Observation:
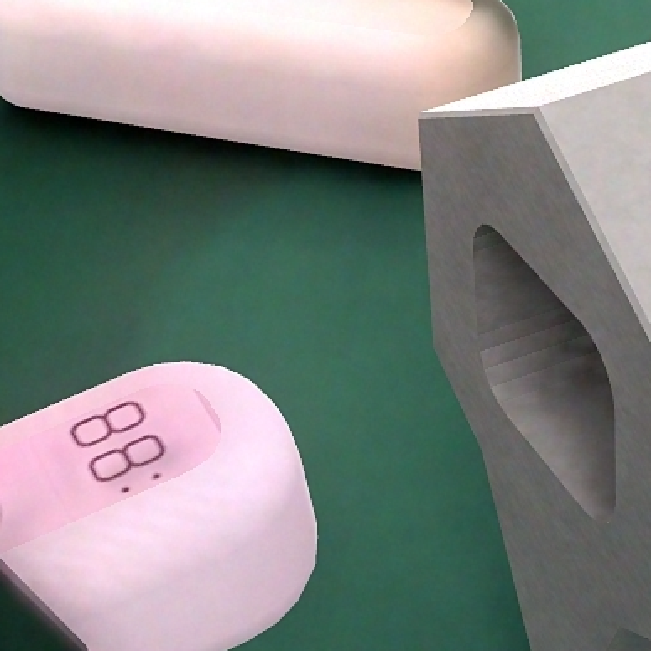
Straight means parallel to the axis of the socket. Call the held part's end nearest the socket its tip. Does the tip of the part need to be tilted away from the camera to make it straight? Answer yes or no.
yes

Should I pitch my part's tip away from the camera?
Yes.

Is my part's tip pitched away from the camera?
No.

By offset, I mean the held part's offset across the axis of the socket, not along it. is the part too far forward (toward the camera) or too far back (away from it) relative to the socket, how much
too far back, 17.4 mm

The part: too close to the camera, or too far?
Too far

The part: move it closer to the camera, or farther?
Closer

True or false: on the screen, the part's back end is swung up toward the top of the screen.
False

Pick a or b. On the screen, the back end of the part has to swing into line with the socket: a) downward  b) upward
b
